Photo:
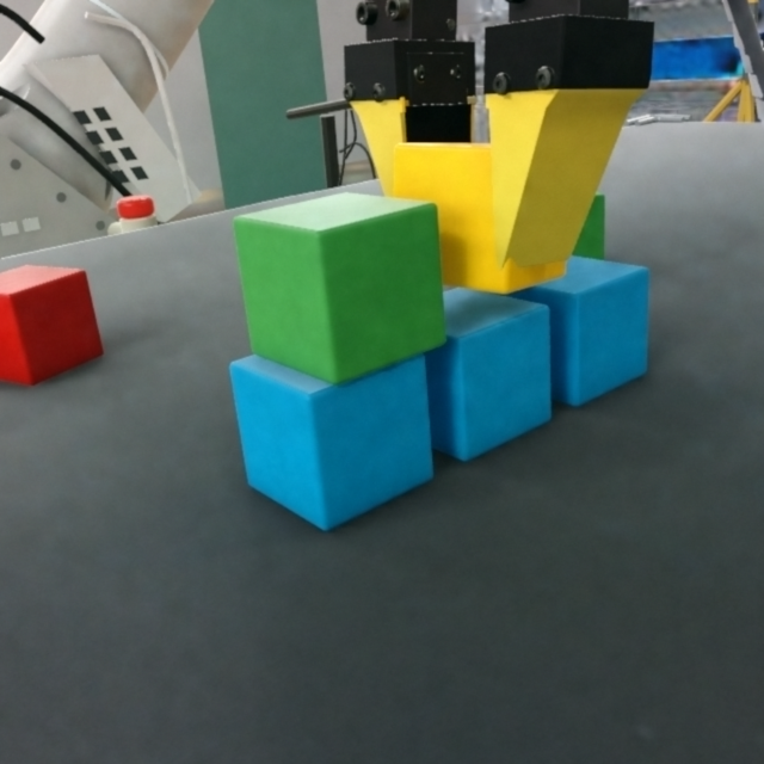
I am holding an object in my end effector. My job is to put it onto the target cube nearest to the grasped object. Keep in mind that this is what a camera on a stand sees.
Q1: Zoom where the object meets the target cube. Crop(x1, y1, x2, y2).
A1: crop(280, 30, 660, 410)
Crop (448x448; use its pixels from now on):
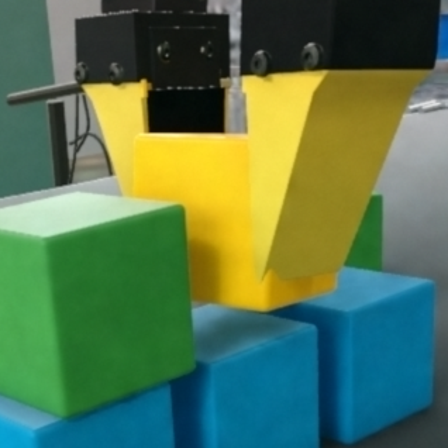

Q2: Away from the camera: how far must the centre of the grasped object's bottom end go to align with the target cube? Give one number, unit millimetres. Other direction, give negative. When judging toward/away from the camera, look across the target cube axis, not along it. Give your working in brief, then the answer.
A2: Leading end at (235, 292), target cube at (211, 330)
Gap along the axis ≈ 7.3 mm
Pushed straight on, it lands at (236, 328)
Its miss has a component of 0.7 px away from the camera
Scale that way ≈ 1.48 px/mm
Offset = 0.7 / 1.48 = 0.5 mm
So: -0.5

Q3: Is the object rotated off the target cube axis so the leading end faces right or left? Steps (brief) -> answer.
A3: Leading end at (235, 292)
20 mm back along its center line: (240, 188)
If it were straight, that would be at (230, 190)
The difference has a component of 10.4 px right
At about 5.3 px/mm, that's 10.4 / 5.3 = 2.0 mm
Its top leans asin(2.0 / 20) = 6° that way, so its leading end points left
So: Left

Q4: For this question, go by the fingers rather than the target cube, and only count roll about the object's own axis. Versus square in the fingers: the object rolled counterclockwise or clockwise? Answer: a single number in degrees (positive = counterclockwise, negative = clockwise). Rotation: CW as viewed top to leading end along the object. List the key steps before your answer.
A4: Across its leading end, its midline runs from (171, 284) to (304, 301)
Square in the fingers, that would run from (184, 282) to (291, 304)
So it's rolled about 16° counterclockwise
So: 16

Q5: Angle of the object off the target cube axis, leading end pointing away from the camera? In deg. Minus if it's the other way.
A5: -6

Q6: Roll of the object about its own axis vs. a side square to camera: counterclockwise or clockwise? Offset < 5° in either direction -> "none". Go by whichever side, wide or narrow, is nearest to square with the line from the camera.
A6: Clockwise

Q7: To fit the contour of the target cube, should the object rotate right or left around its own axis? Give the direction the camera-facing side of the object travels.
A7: Left

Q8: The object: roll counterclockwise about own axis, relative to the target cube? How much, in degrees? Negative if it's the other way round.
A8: 15

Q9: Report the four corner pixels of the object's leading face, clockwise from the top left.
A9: (128, 293), (209, 276), (337, 291), (266, 313)

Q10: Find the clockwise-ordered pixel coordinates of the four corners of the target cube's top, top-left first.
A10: (105, 336), (212, 301), (320, 324), (210, 365)

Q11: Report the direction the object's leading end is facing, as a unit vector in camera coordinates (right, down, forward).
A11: [-0.02, 0.96, 0.29]

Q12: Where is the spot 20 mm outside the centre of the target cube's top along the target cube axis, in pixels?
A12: (206, 230)

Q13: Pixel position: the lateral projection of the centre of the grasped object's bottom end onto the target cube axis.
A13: (209, 295)
